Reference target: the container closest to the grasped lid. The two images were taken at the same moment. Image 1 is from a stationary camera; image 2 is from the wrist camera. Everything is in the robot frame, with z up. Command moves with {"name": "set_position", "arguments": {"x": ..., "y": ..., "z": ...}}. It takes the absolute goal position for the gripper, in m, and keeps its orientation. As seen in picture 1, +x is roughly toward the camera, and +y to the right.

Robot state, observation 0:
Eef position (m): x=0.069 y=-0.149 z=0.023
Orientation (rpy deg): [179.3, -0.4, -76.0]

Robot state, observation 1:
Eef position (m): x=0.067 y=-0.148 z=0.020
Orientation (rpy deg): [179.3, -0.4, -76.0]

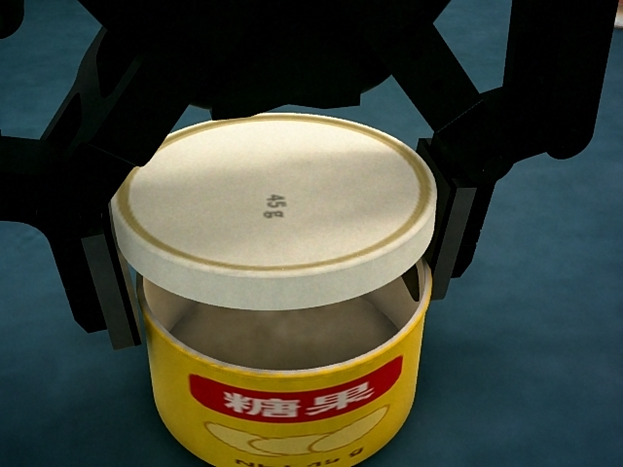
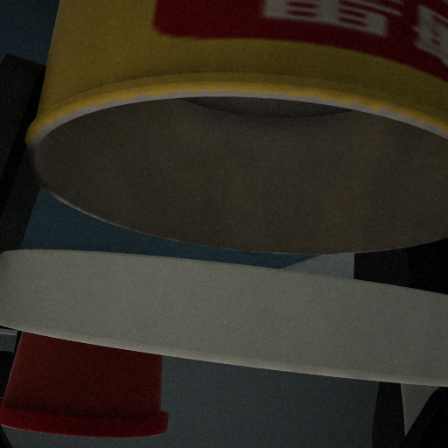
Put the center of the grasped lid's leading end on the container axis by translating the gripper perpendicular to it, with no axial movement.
{"name": "set_position", "arguments": {"x": 0.071, "y": -0.146, "z": 0.020}}

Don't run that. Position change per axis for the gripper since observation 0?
x=-0.002 y=0.001 z=-0.003
